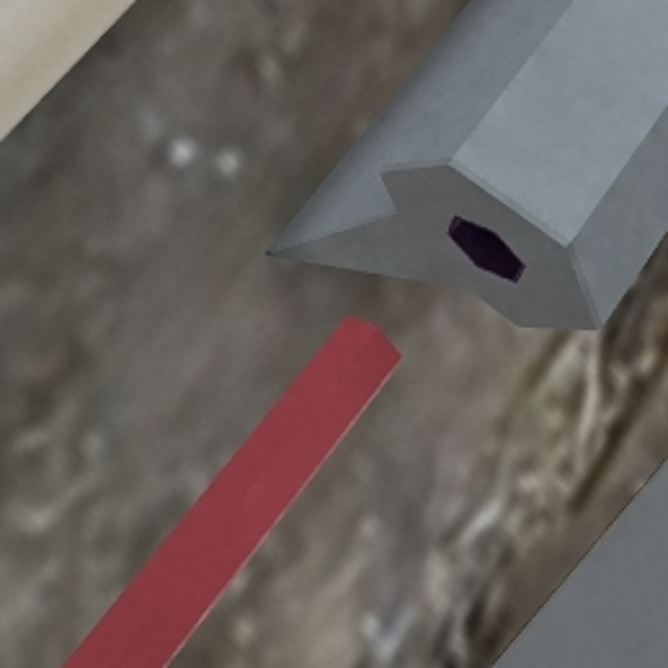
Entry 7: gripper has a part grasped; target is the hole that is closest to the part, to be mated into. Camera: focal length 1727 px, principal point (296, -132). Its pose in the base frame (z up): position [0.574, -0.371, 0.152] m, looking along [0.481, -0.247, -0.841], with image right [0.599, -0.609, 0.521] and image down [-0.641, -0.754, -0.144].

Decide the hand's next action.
Tilt the part's tail end 8° farther from the camera, pivoting on its leading end. Move the part 0.28 cm right and 0.17 cm closer to the camera. Then push it straight in.

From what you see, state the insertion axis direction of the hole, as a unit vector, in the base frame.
[1.00, 0.00, 0.00]

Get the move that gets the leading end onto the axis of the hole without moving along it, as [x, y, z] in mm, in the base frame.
[0.0, -1.6, 2.9]

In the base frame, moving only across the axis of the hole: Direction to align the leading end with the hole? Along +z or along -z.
+z

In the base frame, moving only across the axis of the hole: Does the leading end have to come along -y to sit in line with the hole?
yes

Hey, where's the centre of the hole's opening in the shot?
(485, 249)

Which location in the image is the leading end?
(370, 343)

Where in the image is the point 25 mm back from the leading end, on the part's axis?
(168, 600)

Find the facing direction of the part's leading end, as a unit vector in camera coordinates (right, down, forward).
[0.59, -0.55, 0.59]

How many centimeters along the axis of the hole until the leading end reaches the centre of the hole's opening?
1.15 cm

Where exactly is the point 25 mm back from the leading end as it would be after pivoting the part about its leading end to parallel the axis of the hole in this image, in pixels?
(167, 615)

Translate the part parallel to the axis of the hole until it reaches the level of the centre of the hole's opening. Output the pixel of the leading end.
(452, 234)
